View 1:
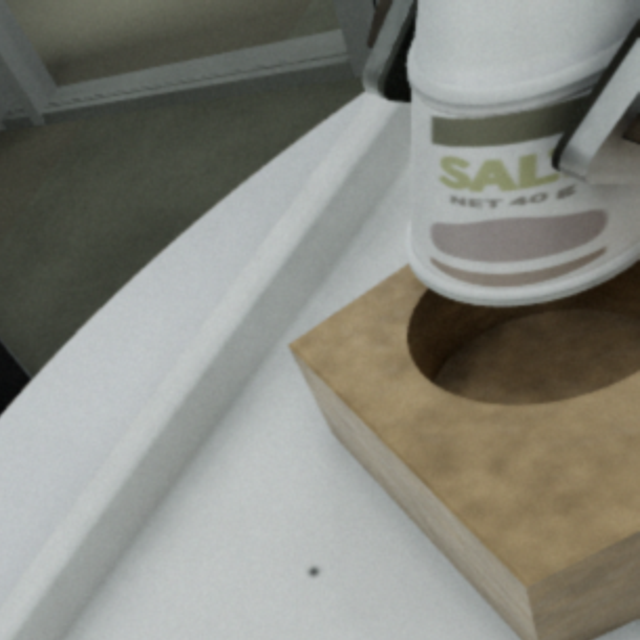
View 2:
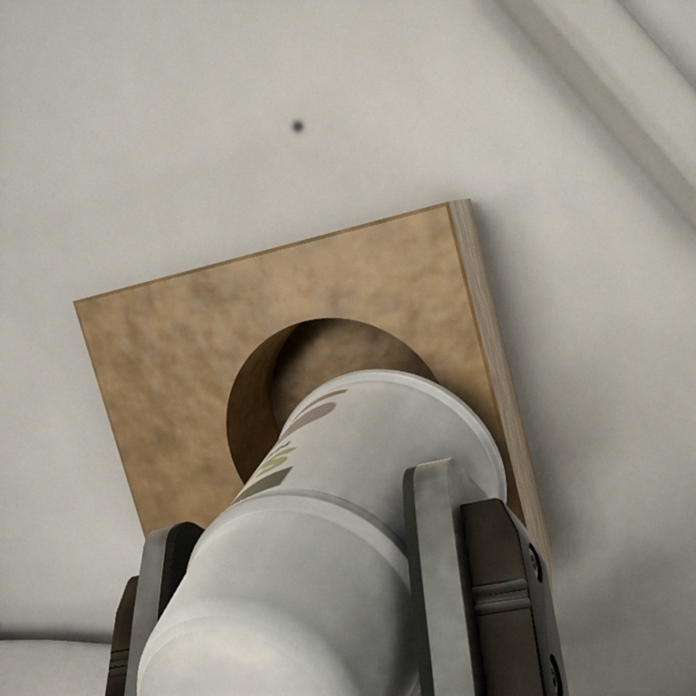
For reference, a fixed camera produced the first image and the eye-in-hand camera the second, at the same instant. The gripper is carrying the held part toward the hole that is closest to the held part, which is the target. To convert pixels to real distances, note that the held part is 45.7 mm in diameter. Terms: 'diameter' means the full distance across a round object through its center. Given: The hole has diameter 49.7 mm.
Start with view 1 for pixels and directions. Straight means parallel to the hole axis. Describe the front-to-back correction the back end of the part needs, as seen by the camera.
Leaning away from the camera

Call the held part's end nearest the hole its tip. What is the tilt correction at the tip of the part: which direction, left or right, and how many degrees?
Right, 5°

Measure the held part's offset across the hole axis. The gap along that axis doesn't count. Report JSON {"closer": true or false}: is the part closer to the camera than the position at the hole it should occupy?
{"closer": false}

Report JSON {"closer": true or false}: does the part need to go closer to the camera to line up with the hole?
{"closer": true}

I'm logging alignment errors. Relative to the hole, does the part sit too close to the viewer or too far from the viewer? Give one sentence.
It sits too far from the viewer.
